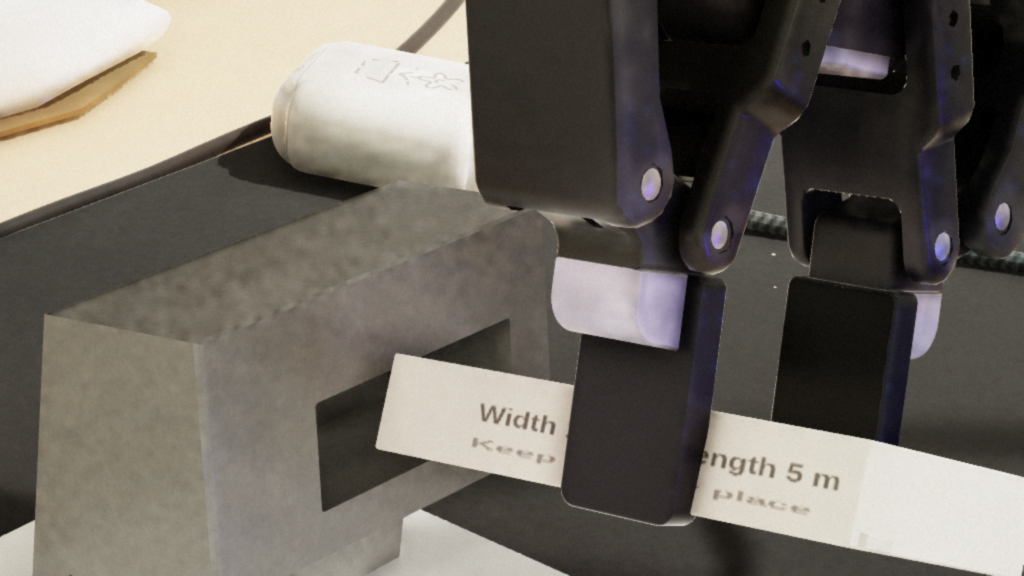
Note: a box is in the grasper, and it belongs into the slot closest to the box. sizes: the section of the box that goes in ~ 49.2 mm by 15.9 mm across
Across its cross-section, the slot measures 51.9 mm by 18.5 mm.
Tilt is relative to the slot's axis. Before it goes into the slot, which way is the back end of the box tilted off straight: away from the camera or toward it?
The back end is tilted 4° toward the camera.
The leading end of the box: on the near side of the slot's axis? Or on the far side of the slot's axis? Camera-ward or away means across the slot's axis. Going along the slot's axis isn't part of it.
Far side
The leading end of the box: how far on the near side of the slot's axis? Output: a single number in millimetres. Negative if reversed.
-8.7
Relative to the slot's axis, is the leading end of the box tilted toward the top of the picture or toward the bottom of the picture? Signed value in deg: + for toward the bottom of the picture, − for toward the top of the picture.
0
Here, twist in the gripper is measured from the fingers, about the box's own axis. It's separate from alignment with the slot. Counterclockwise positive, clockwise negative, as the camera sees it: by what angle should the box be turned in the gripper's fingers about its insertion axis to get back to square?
7°
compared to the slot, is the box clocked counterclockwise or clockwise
clockwise
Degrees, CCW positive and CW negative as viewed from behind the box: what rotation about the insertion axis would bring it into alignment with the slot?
24°
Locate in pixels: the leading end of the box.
[478, 420]
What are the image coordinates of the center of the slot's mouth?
[418, 411]
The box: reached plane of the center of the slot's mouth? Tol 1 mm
No
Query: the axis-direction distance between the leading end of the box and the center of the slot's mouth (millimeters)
6.1 mm
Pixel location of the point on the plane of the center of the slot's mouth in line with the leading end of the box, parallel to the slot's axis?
[450, 414]
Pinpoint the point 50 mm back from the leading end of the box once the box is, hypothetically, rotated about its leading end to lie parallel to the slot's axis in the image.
[729, 471]
